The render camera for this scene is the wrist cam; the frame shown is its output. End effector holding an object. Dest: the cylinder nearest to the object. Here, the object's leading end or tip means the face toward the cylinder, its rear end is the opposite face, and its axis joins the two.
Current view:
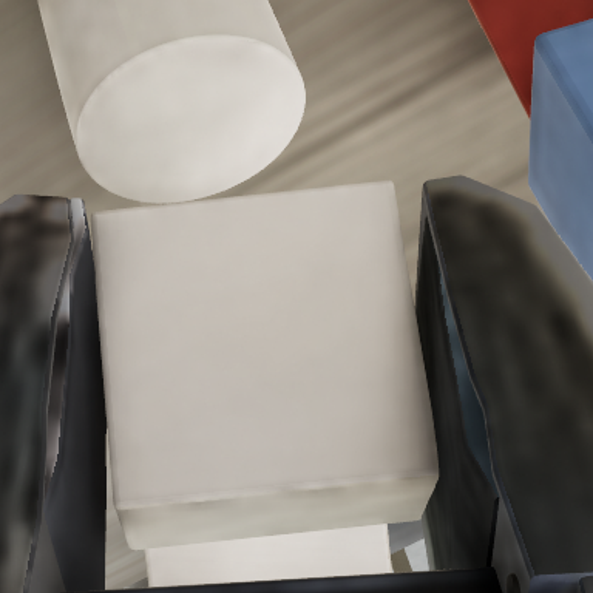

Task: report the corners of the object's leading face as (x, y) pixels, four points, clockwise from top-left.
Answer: [88, 211], [395, 178], [351, 399], [138, 421]
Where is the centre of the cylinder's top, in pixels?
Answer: [192, 126]
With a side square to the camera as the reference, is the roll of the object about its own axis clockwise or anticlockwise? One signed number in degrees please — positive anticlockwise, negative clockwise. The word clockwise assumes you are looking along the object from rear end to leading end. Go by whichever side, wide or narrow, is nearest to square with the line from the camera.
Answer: -2
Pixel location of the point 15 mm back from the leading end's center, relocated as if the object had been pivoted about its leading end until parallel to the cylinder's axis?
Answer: [279, 428]
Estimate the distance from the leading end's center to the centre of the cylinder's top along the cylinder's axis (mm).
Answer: 31.4
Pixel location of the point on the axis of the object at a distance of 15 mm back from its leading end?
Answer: [258, 446]
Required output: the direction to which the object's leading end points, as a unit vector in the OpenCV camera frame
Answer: [-0.09, -0.92, 0.37]
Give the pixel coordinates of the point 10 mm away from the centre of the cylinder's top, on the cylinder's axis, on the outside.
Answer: [211, 182]
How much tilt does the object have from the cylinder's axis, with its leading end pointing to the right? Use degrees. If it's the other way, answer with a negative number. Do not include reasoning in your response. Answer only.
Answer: +11
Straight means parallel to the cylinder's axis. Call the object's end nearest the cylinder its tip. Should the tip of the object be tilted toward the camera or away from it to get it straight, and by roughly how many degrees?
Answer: Away from the camera, 13°
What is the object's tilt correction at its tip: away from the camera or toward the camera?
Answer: The tip needs 13° away from the camera.
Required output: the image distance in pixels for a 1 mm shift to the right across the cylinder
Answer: 7.9
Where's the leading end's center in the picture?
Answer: [243, 322]
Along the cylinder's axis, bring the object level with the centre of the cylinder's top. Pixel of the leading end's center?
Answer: [179, 132]
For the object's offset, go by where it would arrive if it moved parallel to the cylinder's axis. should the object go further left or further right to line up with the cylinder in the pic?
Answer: further right
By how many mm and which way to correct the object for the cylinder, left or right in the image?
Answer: 1.8 mm right
